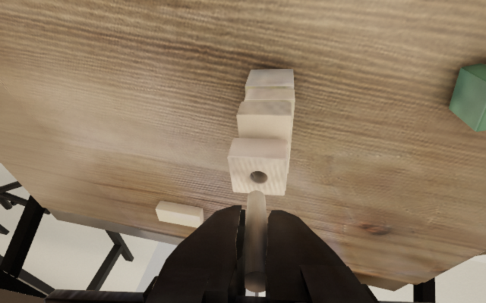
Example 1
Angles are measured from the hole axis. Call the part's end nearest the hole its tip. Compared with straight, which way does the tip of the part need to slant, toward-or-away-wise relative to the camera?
Toward the camera
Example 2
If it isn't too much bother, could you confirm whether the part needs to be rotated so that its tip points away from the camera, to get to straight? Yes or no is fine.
No
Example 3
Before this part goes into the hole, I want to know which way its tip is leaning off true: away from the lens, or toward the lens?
Away from the lens
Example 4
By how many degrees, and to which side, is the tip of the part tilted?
4.4° to the left
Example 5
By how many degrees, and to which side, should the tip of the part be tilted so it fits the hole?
4.4° to the right
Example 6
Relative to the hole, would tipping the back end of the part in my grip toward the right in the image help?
No
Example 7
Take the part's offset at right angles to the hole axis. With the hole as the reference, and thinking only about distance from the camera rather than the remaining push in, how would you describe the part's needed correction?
Closer to the camera
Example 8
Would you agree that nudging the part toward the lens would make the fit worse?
No
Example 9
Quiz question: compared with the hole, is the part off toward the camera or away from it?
Away from it
